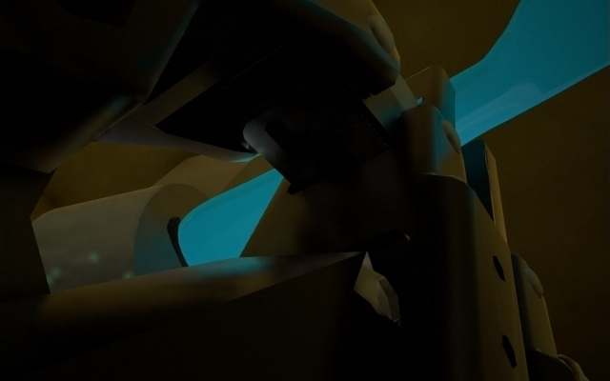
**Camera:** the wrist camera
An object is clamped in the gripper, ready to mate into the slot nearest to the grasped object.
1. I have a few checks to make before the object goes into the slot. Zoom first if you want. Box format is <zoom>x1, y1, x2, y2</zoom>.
<zoom>110, 170, 290, 350</zoom>
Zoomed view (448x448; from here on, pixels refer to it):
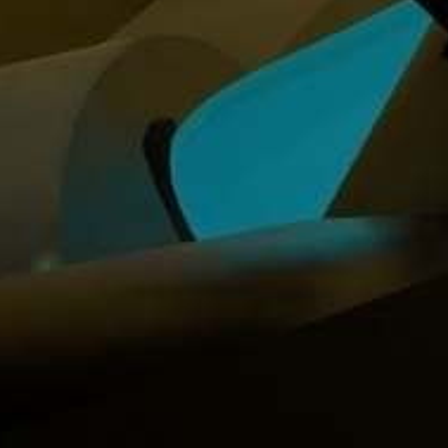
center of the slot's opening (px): (202, 229)
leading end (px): (205, 233)
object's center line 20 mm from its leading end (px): (343, 156)
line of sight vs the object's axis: 55 degrees
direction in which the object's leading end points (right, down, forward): [-0.82, 0.47, 0.34]
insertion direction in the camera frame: [-0.91, 0.17, 0.39]
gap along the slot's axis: 1.7 mm
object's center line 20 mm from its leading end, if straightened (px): (358, 211)
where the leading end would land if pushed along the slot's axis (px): (193, 235)

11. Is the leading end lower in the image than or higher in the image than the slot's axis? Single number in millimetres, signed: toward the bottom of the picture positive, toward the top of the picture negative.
0.5

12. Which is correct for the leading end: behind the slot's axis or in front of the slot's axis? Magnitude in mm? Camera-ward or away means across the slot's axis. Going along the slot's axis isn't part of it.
in front, 1.8 mm

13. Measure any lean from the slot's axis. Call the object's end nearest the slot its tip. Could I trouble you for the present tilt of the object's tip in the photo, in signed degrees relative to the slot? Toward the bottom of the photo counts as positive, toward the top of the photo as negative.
+18°

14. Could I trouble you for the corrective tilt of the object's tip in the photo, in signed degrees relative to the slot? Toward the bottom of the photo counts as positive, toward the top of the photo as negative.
-18°
